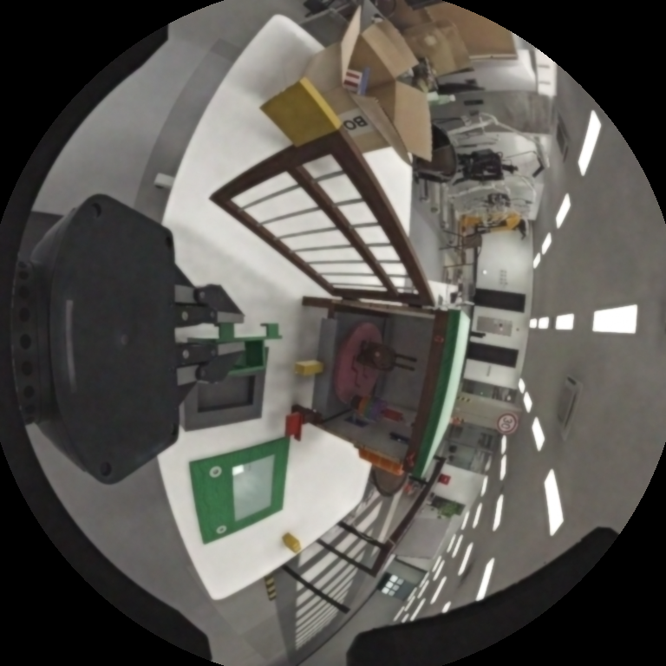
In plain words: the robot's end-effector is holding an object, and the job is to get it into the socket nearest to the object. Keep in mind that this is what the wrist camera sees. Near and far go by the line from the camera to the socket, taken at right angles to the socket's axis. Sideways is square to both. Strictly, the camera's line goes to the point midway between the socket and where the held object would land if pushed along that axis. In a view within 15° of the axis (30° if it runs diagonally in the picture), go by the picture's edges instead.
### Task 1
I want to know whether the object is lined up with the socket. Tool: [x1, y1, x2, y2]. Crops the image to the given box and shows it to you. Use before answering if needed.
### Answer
[90, 220, 320, 450]
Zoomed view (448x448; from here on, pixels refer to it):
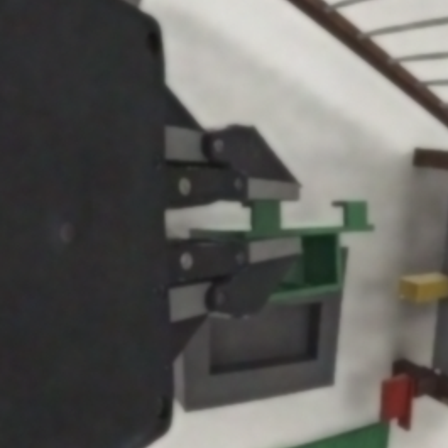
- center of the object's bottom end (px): (251, 258)
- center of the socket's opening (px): (267, 337)
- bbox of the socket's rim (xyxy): [209, 301, 322, 375]
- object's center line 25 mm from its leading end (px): (278, 261)
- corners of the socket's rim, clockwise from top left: (210, 308), (322, 301), (317, 360), (209, 375)
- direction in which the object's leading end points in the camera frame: [-0.83, 0.00, 0.55]
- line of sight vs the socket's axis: 35°
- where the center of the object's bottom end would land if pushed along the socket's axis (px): (238, 251)
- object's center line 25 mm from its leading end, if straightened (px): (275, 271)

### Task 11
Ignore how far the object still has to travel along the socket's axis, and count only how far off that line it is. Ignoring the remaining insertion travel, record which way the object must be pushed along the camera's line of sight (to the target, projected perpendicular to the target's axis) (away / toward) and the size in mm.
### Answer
Away, 42.7 mm

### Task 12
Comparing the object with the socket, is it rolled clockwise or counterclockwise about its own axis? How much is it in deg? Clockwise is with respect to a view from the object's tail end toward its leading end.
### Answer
5° counterclockwise

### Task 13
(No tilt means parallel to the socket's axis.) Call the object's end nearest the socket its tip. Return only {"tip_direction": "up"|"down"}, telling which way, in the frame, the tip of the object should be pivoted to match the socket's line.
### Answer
{"tip_direction": "up"}

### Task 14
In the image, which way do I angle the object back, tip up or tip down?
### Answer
Tip up

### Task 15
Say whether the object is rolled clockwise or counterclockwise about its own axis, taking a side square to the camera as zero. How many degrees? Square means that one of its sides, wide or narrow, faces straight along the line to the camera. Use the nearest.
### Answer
11° counterclockwise
